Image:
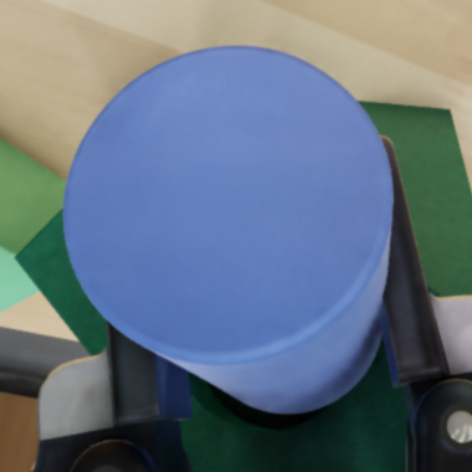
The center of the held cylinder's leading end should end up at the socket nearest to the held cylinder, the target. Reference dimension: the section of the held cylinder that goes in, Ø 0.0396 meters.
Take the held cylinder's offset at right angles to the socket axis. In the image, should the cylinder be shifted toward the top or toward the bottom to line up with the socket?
Toward the bottom

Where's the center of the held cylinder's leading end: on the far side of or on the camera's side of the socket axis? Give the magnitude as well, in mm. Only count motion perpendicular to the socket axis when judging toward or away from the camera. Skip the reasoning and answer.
camera's side, 6.6 mm

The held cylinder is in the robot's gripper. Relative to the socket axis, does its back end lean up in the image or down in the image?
up

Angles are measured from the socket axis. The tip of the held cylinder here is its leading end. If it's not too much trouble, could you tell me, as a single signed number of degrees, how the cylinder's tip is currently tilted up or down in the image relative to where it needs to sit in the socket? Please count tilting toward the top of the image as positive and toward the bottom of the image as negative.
-8°

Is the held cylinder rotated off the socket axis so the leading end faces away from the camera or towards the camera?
away

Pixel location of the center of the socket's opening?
(264, 323)

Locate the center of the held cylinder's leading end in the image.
(288, 313)

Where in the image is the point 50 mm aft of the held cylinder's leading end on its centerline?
(258, 242)

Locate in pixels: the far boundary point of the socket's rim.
(180, 287)

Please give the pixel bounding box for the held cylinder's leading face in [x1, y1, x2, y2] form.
[195, 222, 383, 414]

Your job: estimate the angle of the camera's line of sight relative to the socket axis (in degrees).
19 deg

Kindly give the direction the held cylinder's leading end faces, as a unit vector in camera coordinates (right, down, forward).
[0.07, 0.40, 0.91]

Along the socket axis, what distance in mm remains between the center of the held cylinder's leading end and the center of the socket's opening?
7.8 mm

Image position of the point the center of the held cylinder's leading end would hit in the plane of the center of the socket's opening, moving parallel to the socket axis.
(298, 317)

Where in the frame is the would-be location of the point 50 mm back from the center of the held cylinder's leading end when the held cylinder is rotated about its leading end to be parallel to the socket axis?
(196, 270)
